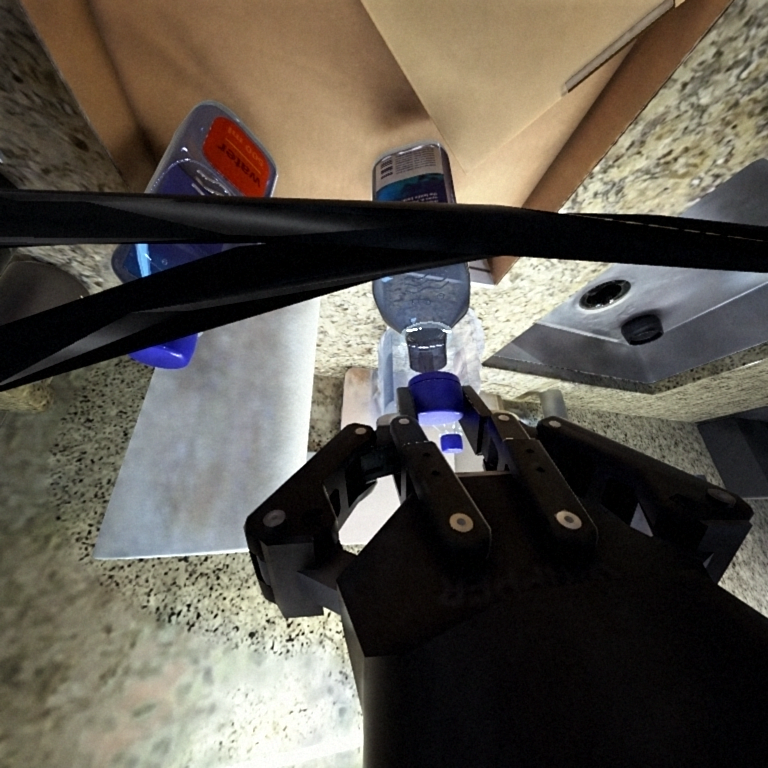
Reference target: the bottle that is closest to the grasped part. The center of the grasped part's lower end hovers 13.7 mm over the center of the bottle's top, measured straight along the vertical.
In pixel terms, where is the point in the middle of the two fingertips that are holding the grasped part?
[432, 401]

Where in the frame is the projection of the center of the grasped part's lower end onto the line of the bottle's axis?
[430, 385]

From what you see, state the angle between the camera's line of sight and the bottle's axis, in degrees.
62.4

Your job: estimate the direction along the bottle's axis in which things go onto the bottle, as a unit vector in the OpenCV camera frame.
[-0.02, -0.91, 0.41]

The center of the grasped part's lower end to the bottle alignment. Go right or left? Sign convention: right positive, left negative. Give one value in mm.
-1.9

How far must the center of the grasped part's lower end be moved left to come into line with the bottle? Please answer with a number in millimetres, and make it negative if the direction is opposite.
+1.9

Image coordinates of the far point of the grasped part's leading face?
[433, 391]

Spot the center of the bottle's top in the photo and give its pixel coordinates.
[428, 364]

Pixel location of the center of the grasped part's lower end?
[433, 381]

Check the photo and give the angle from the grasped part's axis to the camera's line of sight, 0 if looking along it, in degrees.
66.8

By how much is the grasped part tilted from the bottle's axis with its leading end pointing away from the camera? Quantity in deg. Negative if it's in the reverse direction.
-1.0

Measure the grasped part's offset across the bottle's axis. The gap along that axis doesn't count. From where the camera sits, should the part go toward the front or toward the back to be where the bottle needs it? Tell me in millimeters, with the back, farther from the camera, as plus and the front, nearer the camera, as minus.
+4.9 mm

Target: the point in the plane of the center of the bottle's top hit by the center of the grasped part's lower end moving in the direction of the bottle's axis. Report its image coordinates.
[431, 360]

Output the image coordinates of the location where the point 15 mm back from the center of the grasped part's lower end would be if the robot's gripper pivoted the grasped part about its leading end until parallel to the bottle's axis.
[435, 406]

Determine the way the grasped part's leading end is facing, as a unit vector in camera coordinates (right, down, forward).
[-0.02, -0.92, 0.40]

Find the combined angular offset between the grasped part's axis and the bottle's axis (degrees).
1.0
